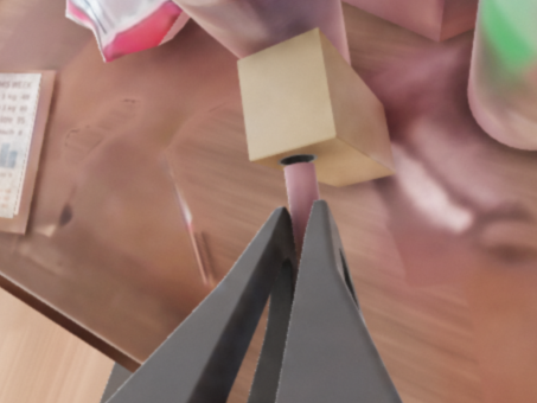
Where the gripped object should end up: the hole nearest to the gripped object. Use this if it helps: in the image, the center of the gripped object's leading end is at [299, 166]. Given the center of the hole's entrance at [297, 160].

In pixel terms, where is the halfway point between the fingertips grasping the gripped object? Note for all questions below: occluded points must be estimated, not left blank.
[306, 216]
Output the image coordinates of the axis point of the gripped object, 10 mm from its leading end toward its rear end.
[303, 197]
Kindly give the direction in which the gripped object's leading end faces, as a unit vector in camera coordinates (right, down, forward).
[-0.15, -0.97, 0.16]
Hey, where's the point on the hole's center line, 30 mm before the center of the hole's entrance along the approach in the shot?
[311, 250]
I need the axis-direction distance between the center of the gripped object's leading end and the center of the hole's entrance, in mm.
3.5 mm
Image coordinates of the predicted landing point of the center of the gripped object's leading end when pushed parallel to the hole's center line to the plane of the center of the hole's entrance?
[297, 156]
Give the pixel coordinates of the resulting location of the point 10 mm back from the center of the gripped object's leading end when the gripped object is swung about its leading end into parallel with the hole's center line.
[304, 197]
